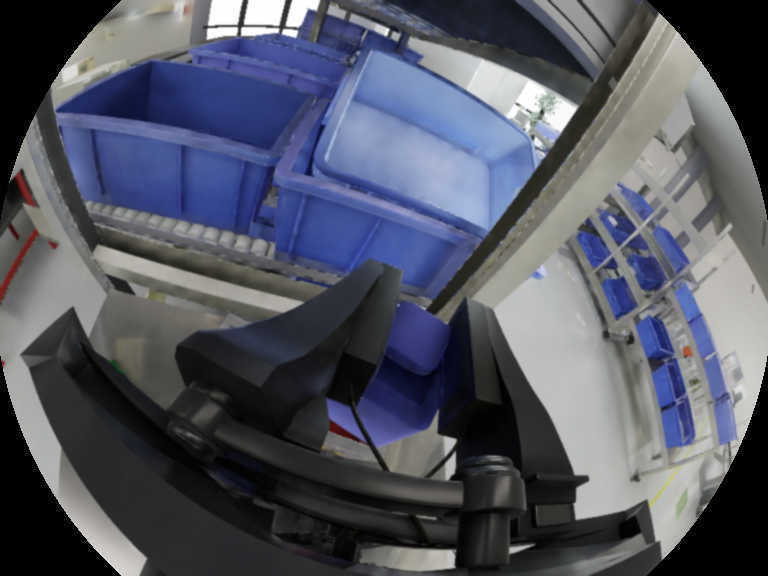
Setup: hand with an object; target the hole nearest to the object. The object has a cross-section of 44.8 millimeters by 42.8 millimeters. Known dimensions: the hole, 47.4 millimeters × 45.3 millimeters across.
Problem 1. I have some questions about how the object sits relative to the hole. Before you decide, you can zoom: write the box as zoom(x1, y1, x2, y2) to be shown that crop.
zoom(200, 220, 480, 500)
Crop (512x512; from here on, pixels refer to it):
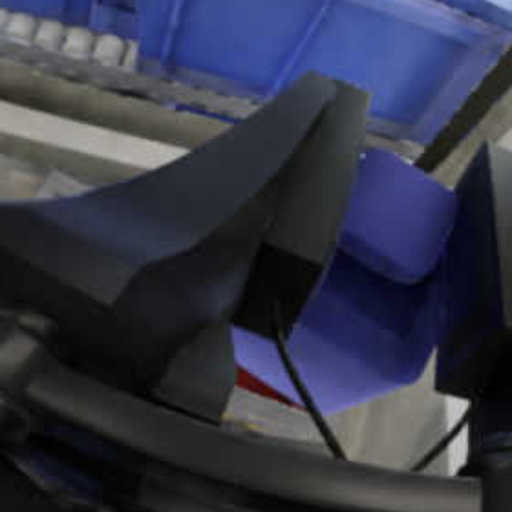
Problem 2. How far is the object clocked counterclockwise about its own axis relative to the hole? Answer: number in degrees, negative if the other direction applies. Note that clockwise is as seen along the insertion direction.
-13.9
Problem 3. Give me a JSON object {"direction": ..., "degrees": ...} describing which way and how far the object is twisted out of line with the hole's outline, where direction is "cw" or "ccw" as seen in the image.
{"direction": "cw", "degrees": 13.9}
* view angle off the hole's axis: 15.3°
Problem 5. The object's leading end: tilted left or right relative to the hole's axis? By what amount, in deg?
right, 2.8°
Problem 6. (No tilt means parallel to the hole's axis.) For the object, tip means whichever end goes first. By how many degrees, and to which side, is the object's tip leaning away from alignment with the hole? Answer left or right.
2.8 degrees, right
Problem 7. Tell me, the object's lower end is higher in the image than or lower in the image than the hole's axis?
lower
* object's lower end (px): (301, 331)
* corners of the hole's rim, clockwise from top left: (258, 291), (351, 328), (322, 417), (222, 380)
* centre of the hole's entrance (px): (289, 354)
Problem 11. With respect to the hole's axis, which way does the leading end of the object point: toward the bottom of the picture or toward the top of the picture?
down
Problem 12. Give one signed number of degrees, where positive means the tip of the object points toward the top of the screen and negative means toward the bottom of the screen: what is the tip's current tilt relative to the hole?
-3.9
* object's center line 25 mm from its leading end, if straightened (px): (323, 315)
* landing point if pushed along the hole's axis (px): (265, 355)
